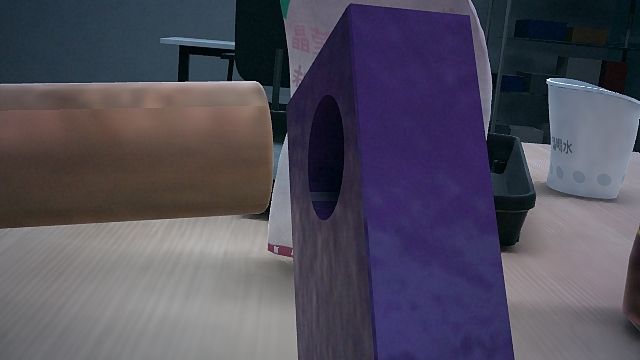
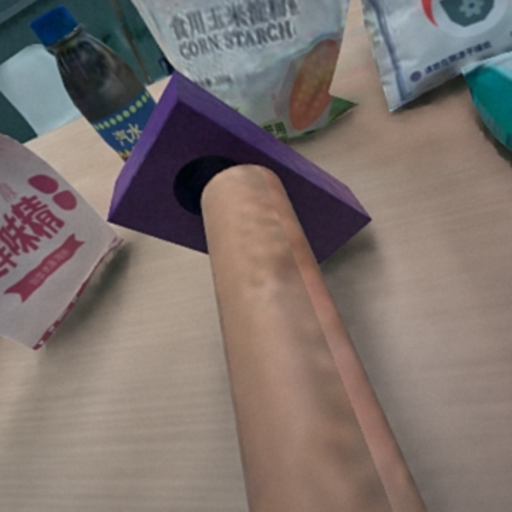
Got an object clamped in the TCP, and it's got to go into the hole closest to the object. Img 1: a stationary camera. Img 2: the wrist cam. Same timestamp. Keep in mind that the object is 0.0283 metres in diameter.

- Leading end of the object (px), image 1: (261, 147)
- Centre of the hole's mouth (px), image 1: (324, 157)
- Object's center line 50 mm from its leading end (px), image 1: (12, 156)
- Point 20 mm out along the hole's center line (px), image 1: (241, 154)
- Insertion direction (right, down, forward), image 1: [0.96, 0.03, 0.28]
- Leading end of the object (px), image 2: (242, 197)
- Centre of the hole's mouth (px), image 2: (212, 188)
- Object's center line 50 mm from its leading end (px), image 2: (284, 339)
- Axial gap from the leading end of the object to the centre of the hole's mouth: 17.8 mm
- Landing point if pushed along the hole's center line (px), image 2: (234, 169)
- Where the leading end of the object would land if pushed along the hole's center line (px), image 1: (340, 150)
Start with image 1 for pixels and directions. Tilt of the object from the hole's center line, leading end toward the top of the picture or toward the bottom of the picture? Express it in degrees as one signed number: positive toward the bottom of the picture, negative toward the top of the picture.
-4
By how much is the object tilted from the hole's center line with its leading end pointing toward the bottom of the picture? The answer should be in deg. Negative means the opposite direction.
-4
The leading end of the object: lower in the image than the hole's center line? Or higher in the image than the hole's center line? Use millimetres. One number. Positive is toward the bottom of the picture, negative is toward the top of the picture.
-1.7
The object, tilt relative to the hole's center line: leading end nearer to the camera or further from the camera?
Nearer
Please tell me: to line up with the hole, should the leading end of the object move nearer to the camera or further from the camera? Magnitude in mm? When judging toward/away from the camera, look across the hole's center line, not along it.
Further, 12.1 mm
